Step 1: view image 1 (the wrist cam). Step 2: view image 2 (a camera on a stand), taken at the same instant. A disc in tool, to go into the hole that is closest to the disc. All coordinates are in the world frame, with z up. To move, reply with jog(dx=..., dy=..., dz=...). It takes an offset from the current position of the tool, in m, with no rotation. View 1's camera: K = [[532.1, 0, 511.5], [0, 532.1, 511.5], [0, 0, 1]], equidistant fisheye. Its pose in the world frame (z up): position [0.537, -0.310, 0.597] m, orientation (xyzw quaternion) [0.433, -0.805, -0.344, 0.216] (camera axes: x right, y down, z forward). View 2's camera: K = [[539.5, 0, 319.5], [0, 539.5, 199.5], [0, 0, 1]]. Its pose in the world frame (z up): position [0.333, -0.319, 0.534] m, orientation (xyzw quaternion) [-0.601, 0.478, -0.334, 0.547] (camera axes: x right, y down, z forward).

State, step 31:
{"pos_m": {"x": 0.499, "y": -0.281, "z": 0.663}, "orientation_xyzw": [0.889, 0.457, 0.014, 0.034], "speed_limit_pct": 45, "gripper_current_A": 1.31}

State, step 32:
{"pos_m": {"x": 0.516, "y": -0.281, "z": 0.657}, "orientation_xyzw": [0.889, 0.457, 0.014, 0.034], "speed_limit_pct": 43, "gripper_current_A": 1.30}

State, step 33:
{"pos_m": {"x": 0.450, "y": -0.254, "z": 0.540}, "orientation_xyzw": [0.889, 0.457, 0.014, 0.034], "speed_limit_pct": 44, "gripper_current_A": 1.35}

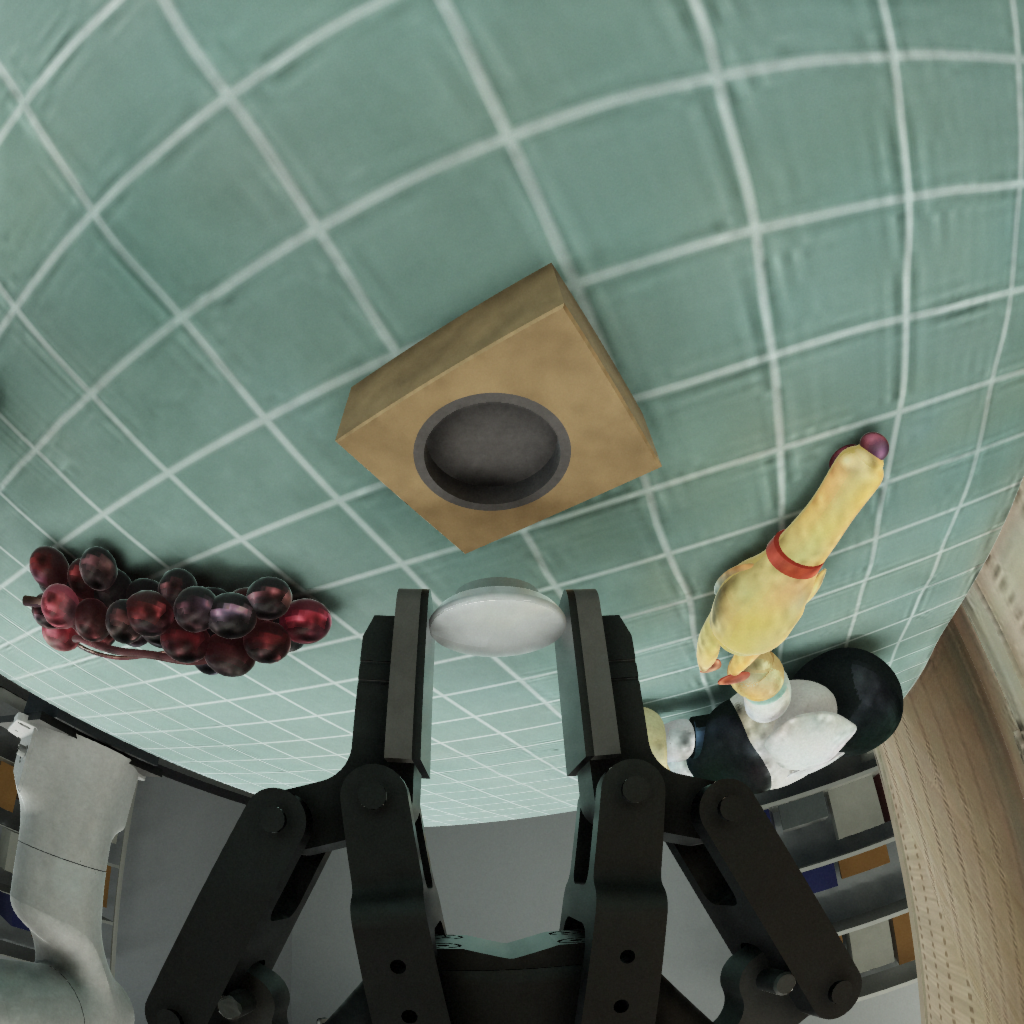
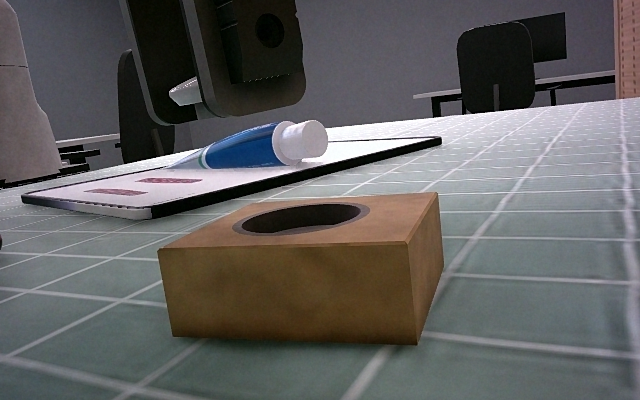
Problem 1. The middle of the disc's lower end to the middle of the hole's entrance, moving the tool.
jog(dx=0.012, dy=-0.008, dz=-0.030)

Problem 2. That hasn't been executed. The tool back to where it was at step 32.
jog(dx=0.066, dy=-0.027, dz=0.117)

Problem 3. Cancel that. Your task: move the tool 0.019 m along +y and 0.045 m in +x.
jog(dx=0.045, dy=0.019, dz=0.000)
